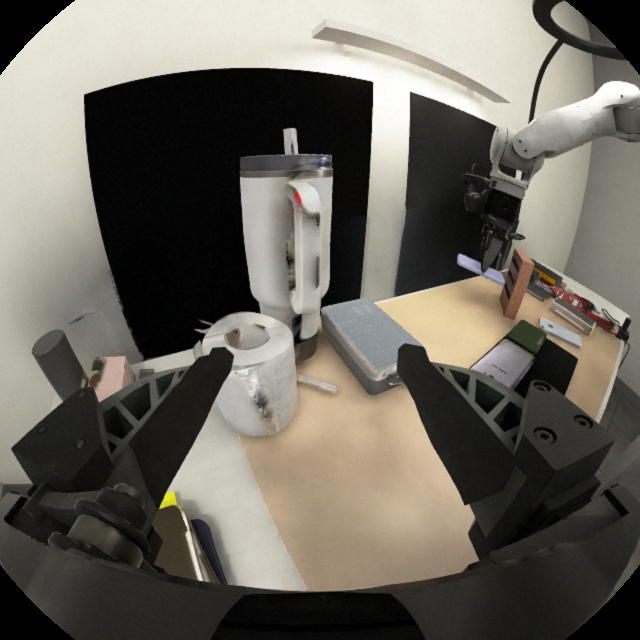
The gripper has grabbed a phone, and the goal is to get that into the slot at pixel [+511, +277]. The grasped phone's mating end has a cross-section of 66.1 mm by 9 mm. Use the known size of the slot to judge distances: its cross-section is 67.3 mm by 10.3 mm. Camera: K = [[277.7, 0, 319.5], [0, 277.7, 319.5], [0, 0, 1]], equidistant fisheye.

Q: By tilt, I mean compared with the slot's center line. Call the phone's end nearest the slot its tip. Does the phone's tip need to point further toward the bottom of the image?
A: No
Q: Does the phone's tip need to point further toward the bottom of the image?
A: No
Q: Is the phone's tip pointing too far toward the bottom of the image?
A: Yes
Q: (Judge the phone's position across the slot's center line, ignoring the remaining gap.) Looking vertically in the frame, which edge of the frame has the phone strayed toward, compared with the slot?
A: The bottom edge
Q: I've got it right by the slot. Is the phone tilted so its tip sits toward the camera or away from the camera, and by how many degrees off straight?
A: Tip away from the camera, 3°
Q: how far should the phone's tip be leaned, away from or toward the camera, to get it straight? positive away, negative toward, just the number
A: -3°
